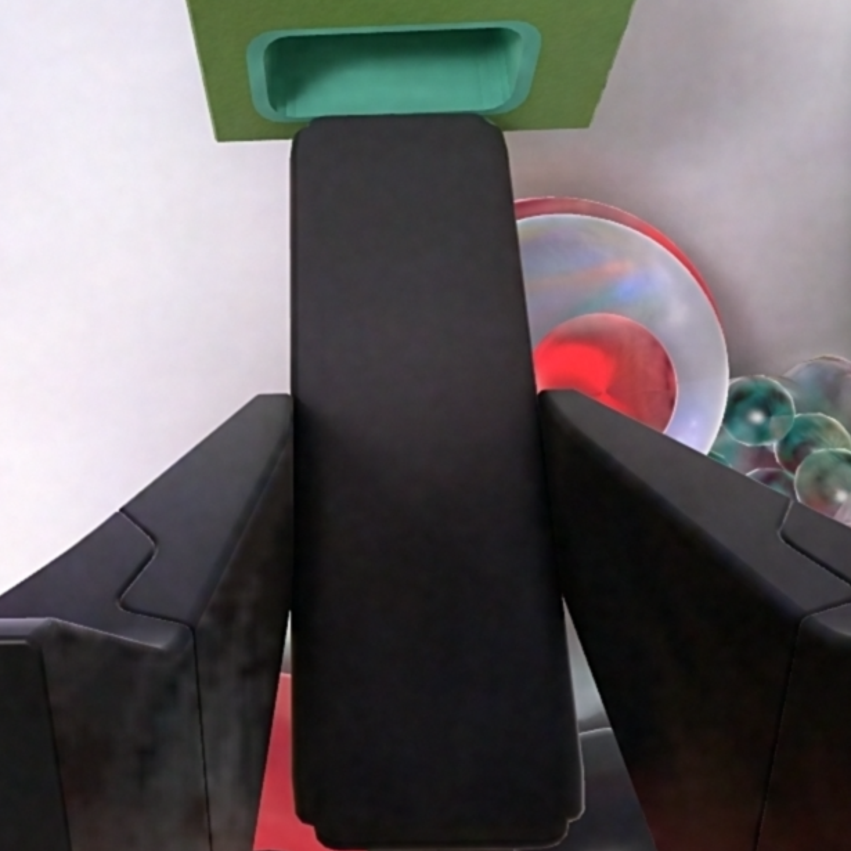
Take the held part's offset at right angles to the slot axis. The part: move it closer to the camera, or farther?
Closer
